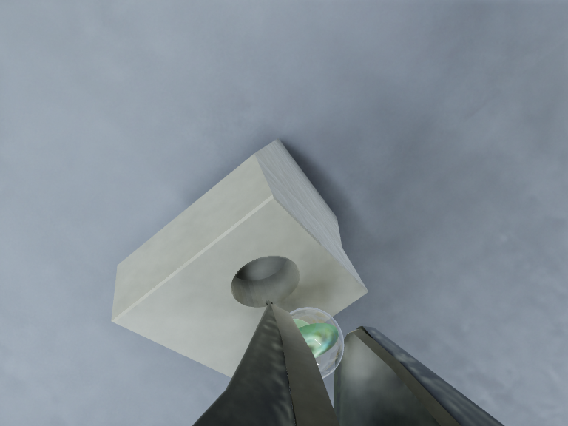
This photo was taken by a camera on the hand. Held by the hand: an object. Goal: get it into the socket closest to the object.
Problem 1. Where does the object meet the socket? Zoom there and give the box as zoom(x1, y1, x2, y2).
zoom(170, 210, 360, 400)
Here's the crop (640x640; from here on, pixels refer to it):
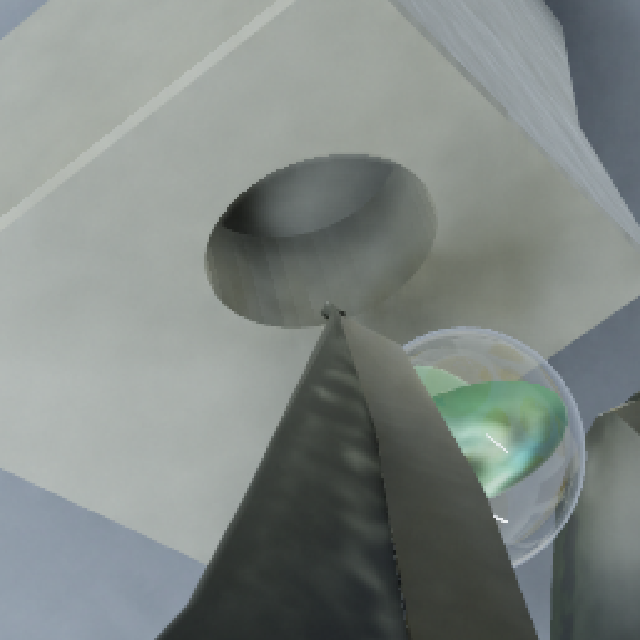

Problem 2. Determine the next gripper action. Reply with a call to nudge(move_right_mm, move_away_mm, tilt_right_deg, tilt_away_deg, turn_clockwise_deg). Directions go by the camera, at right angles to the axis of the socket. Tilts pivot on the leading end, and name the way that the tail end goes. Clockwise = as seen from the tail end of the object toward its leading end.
nudge(-4.2, -7.9, 1, -3, 0)

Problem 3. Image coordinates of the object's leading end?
(433, 352)

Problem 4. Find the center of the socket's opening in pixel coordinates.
(323, 245)

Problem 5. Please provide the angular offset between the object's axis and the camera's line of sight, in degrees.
57°

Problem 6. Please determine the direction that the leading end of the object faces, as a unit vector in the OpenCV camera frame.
[-0.26, -0.62, 0.74]

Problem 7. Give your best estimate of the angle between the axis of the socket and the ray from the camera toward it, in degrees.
47°

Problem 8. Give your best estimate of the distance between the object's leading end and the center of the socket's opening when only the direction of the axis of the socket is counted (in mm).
4.6 mm

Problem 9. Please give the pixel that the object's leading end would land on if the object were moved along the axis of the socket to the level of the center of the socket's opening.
(412, 299)
